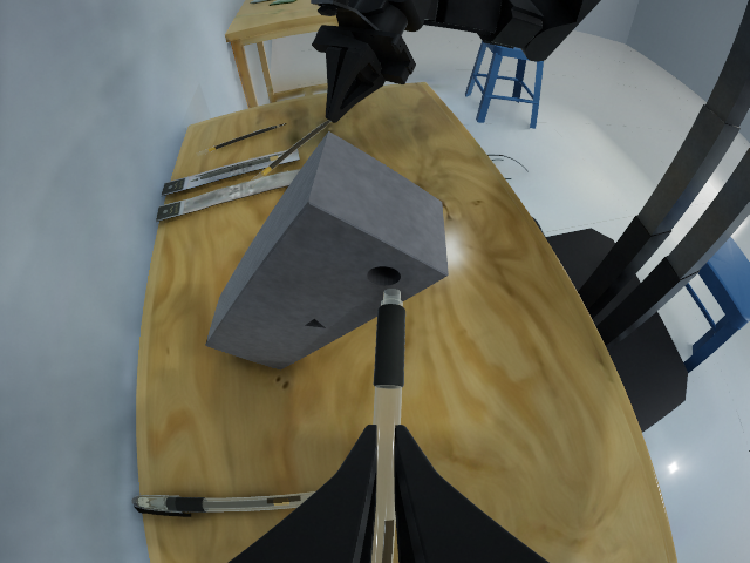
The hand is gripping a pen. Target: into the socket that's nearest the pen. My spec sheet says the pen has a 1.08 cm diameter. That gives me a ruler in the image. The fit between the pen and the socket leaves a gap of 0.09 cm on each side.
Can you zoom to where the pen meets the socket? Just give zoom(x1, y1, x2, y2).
zoom(310, 250, 450, 390)
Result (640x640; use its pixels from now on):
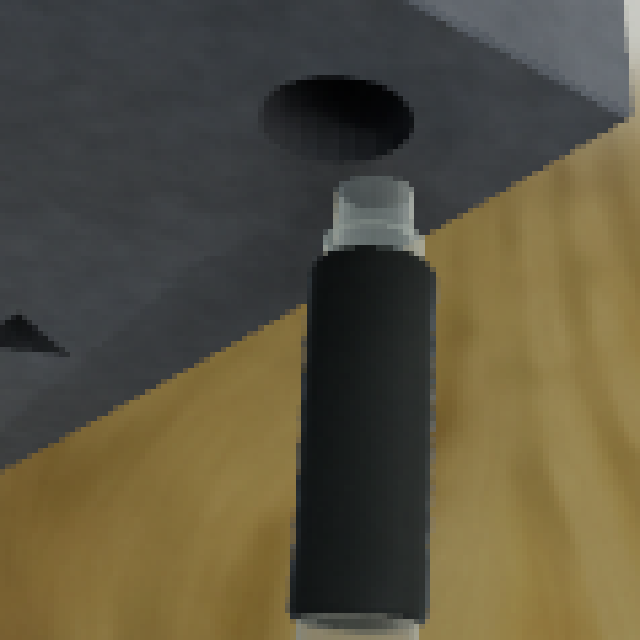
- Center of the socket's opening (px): (336, 121)
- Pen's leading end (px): (375, 192)
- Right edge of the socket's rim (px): (414, 124)
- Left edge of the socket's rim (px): (257, 117)
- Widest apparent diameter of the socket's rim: 157 px
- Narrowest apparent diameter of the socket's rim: 87 px
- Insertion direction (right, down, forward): [0.06, -0.84, 0.54]
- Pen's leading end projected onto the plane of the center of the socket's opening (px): (375, 176)
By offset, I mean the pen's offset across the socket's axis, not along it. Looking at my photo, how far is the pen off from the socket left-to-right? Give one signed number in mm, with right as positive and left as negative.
+3.5 mm
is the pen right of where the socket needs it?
yes
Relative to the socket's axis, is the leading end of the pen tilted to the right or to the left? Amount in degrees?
0°
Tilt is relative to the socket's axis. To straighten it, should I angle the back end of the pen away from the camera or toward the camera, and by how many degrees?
Toward the camera, 7 degrees
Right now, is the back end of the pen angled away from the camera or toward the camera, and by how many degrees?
Away from the camera, 7 degrees
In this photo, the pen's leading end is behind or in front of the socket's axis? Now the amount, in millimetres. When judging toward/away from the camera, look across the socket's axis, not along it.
Behind, 8.3 mm
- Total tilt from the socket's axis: 7°
